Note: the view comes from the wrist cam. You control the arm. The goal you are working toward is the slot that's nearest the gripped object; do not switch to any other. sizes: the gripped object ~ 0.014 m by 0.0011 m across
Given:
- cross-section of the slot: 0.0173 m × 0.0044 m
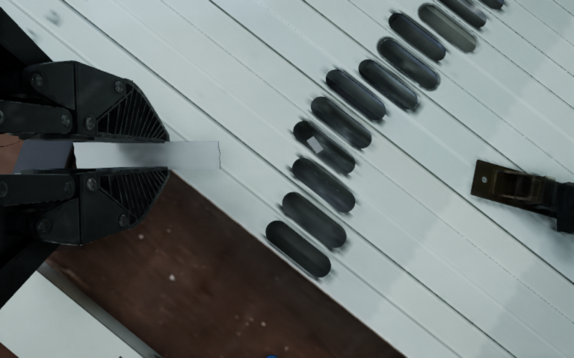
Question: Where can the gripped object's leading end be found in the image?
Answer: [75, 155]

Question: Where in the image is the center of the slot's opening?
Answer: [74, 153]

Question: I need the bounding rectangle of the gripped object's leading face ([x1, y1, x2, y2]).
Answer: [72, 142, 78, 169]

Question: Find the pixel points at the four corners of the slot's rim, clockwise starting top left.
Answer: [77, 136], [81, 138], [71, 169], [67, 167]

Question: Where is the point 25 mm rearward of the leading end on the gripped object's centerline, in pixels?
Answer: [121, 155]

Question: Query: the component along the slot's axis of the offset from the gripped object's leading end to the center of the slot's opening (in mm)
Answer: 5

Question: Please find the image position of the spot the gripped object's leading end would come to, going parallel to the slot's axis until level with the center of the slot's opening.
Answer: [64, 153]

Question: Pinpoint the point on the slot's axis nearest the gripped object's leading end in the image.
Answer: [84, 155]

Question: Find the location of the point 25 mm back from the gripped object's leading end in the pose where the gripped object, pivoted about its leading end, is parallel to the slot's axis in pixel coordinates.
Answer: [124, 167]

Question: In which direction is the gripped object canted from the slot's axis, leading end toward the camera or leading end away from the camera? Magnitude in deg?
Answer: 10° away

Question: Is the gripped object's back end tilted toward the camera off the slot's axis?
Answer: yes

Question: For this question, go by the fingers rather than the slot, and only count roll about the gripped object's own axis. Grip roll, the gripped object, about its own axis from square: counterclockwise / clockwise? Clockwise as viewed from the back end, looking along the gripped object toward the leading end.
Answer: counterclockwise

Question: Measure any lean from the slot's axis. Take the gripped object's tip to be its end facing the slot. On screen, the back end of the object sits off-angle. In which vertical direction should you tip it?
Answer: Down

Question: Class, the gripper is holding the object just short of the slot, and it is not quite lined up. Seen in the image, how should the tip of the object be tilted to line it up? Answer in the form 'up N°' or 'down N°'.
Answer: up 12°

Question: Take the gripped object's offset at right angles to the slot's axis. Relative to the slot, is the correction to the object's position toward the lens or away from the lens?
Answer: Away from the lens

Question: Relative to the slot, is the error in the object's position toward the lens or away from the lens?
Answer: Toward the lens

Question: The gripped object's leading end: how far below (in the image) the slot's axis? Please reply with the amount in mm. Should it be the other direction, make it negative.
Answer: 1

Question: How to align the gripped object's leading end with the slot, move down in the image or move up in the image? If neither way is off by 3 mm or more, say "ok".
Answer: ok

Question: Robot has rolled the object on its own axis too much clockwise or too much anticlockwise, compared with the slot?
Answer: anticlockwise

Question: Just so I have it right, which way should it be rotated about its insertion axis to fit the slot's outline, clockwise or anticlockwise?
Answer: Clockwise

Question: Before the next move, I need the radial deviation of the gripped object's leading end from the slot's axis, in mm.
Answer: 9

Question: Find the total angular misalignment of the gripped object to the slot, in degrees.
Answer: 16
